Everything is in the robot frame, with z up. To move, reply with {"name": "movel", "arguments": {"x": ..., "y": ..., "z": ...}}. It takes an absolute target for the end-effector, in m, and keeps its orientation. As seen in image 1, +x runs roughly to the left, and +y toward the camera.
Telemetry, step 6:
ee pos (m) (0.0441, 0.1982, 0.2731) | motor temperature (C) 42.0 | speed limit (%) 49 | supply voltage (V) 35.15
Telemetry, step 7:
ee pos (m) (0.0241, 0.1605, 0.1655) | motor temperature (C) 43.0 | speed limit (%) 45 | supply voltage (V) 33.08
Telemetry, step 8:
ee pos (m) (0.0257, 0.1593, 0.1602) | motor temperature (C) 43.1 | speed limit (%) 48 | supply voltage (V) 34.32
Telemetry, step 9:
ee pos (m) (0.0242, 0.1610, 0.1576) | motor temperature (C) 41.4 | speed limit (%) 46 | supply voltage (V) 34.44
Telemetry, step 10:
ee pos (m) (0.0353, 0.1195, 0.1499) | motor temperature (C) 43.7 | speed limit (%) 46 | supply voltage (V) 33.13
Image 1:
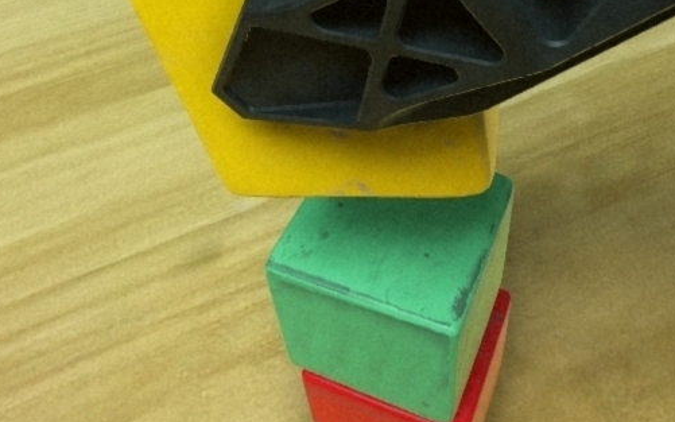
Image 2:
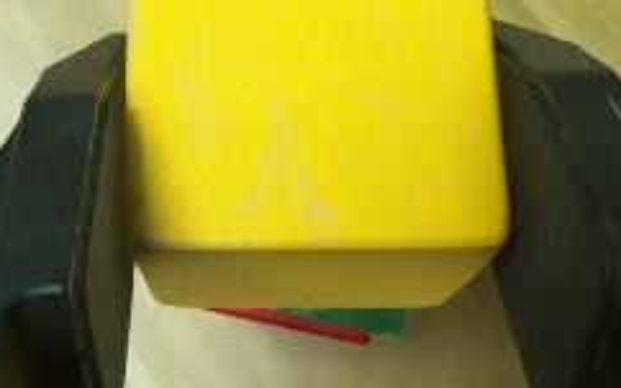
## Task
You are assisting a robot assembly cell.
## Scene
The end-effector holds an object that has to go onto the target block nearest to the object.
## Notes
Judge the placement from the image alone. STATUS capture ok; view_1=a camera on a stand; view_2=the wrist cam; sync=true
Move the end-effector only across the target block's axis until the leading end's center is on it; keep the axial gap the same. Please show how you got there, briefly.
Now at (0.0353, 0.1195, 0.1499)
Move by (-0.0018, -0.0047, 0.0000)
x: 0.0353 - 0.0018 = 0.0335
y: 0.1195 - 0.0047 = 0.1148
z: 0.1499 + 0.0000 = 0.1499
=> {"name": "movel", "arguments": {"x": 0.0335, "y": 0.1148, "z": 0.1499}}
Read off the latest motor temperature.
43.7 C
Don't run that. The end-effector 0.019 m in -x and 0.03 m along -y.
{"name": "movel", "arguments": {"x": 0.0163, "y": 0.0895, "z": 0.1499}}
